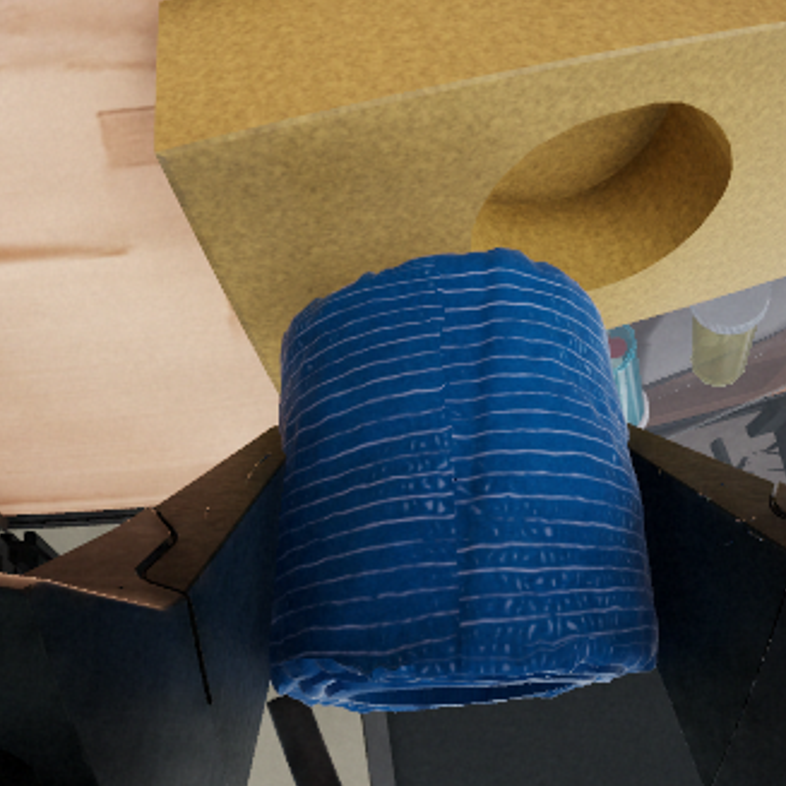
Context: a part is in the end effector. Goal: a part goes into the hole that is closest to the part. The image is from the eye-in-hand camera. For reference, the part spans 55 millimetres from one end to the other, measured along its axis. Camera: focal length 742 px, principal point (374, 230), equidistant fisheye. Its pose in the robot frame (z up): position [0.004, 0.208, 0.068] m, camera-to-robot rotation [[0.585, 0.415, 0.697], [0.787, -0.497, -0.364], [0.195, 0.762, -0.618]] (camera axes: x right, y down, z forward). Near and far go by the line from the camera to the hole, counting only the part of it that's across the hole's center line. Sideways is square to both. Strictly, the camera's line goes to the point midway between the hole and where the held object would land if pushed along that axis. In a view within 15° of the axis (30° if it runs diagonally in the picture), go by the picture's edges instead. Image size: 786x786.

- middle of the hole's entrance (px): (606, 212)
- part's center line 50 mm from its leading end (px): (461, 663)
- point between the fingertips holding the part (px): (445, 461)
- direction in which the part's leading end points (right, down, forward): [-0.01, -0.76, 0.65]
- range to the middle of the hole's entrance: 13.4 cm
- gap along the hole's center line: 16.8 mm
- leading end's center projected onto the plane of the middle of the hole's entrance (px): (416, 251)
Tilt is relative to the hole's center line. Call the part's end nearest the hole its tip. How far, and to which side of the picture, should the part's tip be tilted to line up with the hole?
9° to the left
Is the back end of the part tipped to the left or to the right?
left
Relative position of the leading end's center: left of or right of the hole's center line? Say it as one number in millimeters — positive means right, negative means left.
-33.0
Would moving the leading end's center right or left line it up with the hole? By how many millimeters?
right, 33.0 mm
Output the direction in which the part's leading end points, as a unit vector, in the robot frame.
[0.13, 0.14, -0.98]
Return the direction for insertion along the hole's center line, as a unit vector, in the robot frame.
[0.00, 0.00, -1.00]
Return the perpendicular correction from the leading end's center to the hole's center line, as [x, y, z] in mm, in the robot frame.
[18.6, 29.2, 0.0]
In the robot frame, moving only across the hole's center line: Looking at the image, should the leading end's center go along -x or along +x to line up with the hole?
+x
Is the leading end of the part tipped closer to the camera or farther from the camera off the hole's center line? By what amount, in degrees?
farther, 5 deg
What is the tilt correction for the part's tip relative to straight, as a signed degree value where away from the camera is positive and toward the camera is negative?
-5°
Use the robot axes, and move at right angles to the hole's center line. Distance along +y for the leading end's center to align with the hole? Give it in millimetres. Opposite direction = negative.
29.2
